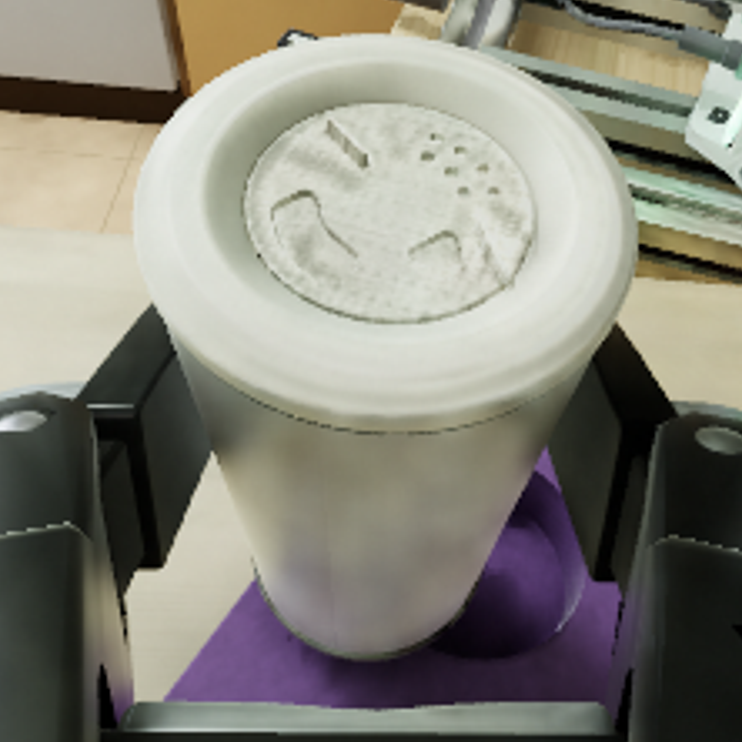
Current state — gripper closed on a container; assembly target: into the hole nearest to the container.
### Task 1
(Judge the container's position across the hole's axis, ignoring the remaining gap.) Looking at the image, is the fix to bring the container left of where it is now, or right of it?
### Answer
The fix is to bring it right.

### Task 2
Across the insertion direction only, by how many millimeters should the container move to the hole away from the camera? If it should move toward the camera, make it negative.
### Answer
+6.8 mm

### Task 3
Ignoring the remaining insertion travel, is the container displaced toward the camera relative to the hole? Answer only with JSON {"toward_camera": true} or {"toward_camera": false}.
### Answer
{"toward_camera": true}

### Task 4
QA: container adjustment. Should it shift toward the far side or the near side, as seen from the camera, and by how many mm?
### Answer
Far side, 6.8 mm

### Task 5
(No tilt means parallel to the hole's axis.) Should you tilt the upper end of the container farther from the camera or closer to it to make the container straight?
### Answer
farther

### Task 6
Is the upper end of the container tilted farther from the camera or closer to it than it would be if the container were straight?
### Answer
closer

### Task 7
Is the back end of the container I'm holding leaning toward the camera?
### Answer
Yes.
